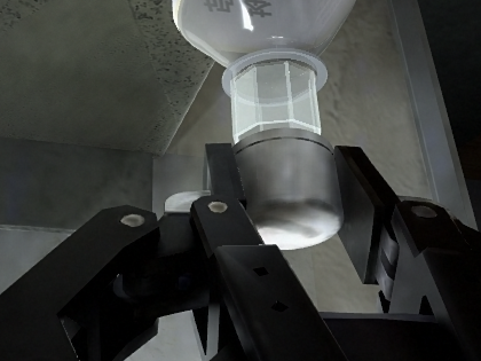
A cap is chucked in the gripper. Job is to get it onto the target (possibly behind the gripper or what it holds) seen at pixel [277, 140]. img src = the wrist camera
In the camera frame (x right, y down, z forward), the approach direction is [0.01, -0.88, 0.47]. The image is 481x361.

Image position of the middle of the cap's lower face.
(279, 157)
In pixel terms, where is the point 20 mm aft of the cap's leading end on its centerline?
(285, 220)
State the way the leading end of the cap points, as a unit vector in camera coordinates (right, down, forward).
[0.04, -0.82, 0.58]
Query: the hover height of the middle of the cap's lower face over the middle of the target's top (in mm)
4.4 mm
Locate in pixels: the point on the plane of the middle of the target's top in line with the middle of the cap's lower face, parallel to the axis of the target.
(278, 143)
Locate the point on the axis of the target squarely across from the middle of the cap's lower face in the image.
(278, 153)
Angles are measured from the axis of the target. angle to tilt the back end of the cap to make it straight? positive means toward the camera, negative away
-7°
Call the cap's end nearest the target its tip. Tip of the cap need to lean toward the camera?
Yes
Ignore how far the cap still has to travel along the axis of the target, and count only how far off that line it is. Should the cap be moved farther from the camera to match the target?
No
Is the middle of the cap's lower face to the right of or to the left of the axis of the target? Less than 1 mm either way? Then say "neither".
neither
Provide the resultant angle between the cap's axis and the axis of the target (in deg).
7°
